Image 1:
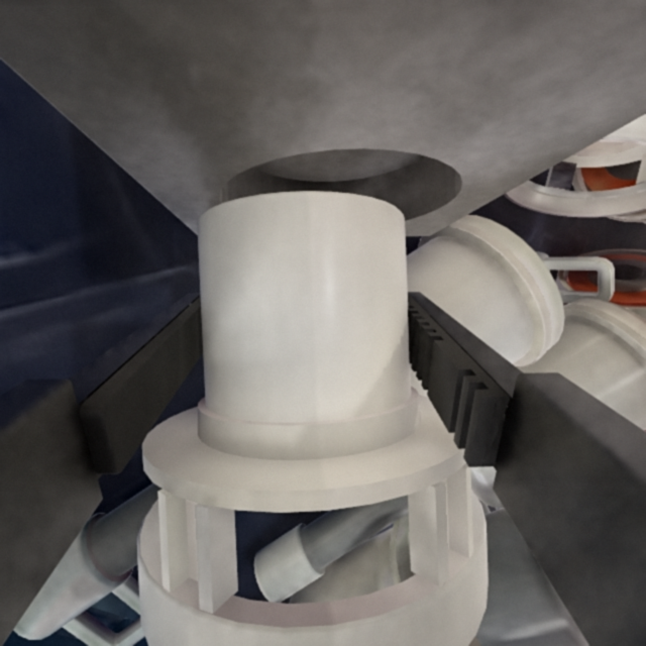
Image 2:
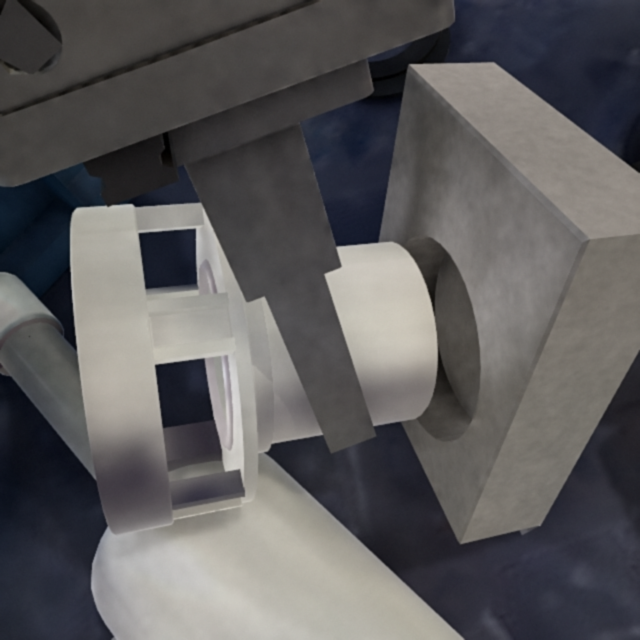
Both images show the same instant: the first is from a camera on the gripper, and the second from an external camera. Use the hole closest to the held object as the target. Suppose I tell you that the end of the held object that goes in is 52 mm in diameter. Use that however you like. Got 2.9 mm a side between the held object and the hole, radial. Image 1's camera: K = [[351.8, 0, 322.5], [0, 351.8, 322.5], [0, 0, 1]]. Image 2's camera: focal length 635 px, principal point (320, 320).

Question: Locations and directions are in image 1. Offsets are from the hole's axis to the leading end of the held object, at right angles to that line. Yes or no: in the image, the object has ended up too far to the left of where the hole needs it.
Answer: Yes

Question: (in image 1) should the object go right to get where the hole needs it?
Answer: yes

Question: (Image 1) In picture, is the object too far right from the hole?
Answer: No

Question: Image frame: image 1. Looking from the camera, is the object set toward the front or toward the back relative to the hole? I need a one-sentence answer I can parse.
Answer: It is set toward the back.
